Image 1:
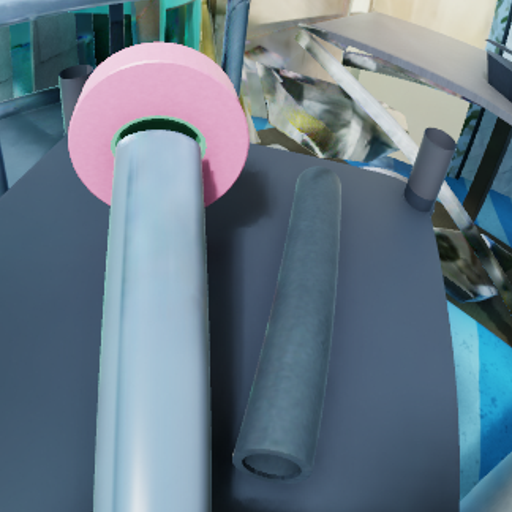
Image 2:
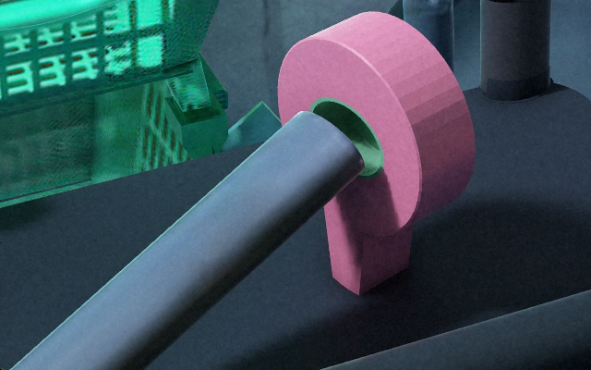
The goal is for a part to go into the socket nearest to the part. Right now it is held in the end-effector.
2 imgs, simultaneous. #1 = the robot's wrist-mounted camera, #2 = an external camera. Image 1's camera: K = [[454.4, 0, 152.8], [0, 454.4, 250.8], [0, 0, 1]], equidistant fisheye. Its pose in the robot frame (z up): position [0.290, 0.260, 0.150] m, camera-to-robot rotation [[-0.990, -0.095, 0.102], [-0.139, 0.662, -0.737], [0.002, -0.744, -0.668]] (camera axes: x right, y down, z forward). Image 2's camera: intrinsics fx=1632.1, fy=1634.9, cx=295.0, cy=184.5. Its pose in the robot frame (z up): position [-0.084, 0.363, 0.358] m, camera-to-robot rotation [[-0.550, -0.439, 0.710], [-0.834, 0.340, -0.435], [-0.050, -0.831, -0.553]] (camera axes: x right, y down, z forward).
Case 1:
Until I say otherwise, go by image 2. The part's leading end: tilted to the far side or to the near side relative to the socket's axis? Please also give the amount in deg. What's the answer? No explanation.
12.3° to the near side

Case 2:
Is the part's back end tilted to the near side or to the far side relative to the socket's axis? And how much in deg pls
12.3° to the far side

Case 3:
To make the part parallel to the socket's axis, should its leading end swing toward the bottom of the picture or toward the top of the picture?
down

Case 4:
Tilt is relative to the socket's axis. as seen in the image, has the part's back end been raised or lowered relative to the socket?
it's been lowered.

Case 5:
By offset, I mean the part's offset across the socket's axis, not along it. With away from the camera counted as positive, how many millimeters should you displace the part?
1.1 mm
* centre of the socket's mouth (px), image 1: (158, 147)
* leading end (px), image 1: (158, 151)
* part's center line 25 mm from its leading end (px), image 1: (157, 203)
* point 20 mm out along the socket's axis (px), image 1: (158, 173)
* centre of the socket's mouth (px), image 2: (345, 138)
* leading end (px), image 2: (331, 140)
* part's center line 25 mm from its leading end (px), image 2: (279, 187)
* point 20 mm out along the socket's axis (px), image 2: (301, 160)
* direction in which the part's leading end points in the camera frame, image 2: [0.71, -0.64, 0.31]
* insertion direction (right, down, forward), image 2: [0.76, -0.39, 0.52]
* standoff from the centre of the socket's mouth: 0.0065 m
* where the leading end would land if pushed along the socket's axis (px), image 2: (345, 133)
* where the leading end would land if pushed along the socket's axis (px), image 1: (158, 143)
